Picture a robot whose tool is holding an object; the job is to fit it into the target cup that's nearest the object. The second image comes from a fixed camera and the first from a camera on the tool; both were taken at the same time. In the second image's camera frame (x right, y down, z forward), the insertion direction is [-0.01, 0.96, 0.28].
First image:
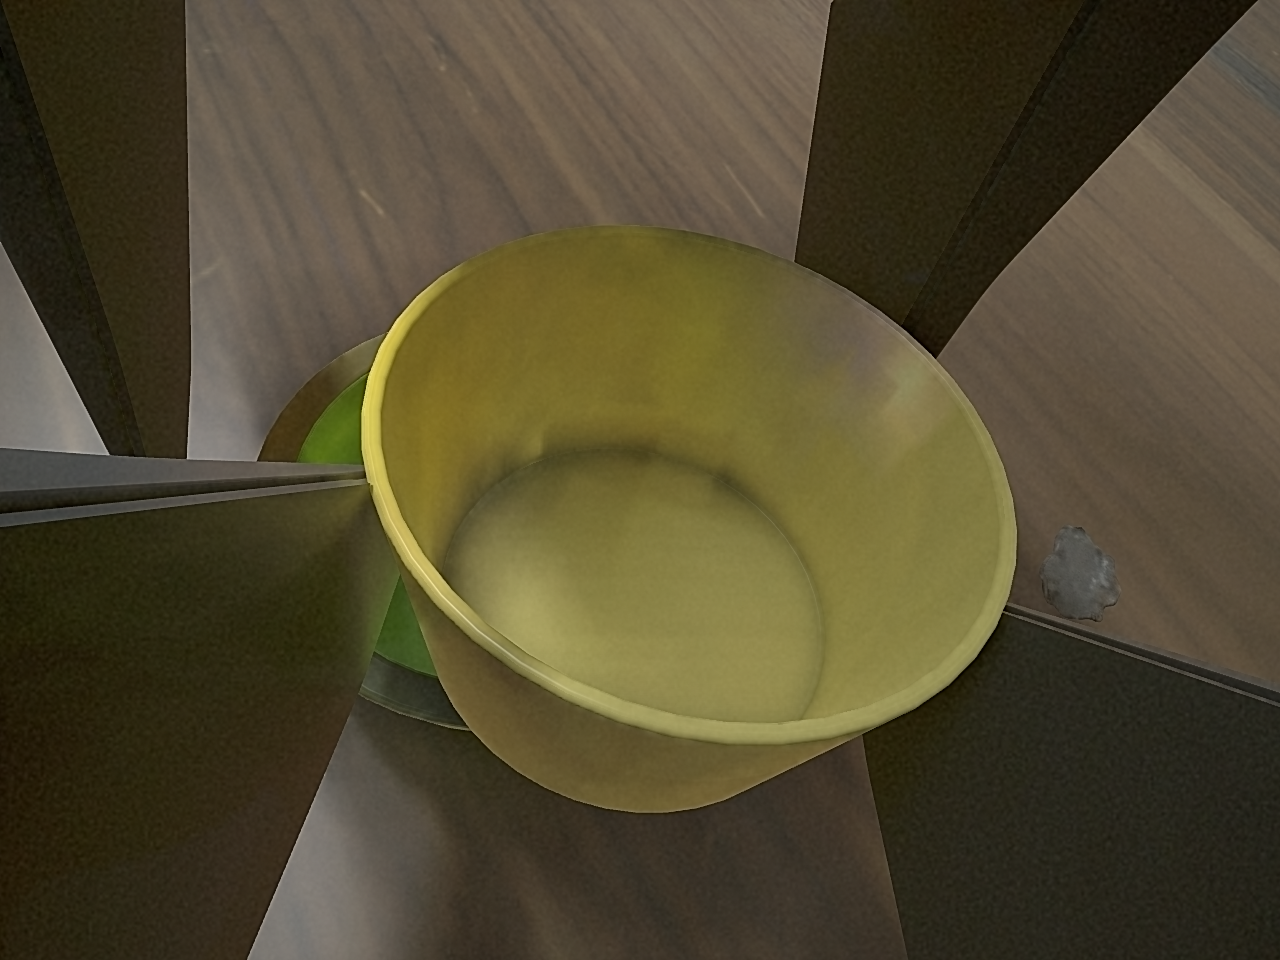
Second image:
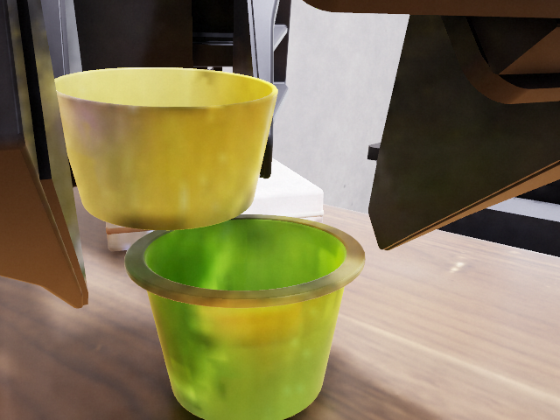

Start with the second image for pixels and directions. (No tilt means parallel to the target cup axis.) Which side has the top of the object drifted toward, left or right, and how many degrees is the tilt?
Right, 2°

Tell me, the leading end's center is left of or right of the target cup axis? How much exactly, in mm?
left, 18 mm

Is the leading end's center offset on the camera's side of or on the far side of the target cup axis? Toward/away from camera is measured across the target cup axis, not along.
far side

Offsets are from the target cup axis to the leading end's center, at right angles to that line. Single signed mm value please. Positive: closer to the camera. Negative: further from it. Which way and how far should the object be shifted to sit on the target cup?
14

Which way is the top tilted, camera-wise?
Toward the camera.

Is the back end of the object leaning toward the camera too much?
Yes
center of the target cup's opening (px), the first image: [499, 492]
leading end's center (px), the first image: [635, 604]
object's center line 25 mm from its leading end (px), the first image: [696, 447]
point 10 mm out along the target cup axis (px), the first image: [506, 446]
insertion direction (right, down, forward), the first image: [-0.21, 0.51, 0.83]
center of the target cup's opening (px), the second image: [246, 247]
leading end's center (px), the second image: [170, 195]
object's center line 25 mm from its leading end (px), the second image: [167, 96]
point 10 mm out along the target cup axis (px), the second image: [246, 207]
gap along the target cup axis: 10 mm
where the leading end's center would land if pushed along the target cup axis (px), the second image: [172, 231]
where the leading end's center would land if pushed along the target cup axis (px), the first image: [617, 638]
